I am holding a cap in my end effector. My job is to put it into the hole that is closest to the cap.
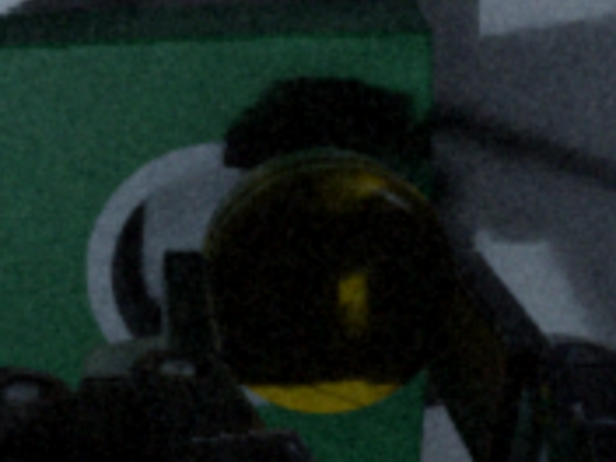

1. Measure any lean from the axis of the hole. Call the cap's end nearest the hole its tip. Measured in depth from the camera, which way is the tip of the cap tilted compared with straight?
Away from the camera

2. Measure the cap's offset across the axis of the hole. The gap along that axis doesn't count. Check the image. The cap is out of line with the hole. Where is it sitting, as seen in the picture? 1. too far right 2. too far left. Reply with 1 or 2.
1

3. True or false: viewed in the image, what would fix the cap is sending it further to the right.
False

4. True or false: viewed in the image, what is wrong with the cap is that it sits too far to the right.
True

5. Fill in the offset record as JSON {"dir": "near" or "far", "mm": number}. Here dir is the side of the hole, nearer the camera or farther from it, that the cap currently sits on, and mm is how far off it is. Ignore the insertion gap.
{"dir": "near", "mm": 7.7}

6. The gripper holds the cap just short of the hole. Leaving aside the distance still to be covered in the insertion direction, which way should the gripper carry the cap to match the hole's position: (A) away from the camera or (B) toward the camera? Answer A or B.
A

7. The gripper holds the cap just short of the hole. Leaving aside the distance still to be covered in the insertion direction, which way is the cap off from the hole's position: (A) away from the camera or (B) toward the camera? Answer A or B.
B

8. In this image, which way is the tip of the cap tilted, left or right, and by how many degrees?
Left, 7.5 degrees

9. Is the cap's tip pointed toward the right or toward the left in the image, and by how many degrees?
Toward the left, 7.5°

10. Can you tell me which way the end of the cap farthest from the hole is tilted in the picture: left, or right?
Right
